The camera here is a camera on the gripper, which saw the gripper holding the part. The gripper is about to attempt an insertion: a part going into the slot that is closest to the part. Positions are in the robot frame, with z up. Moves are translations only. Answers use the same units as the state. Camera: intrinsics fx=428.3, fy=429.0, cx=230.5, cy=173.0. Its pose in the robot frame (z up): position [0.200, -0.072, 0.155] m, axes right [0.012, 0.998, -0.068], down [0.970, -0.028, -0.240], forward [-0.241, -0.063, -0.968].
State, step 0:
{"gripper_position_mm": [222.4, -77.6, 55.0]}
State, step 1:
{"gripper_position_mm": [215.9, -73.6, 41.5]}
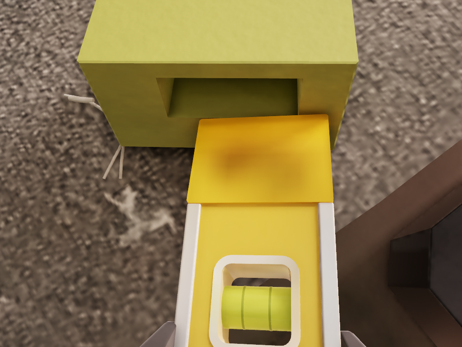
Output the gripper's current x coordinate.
215.9 mm
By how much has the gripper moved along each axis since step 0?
[-6.5, 4.0, -13.5]
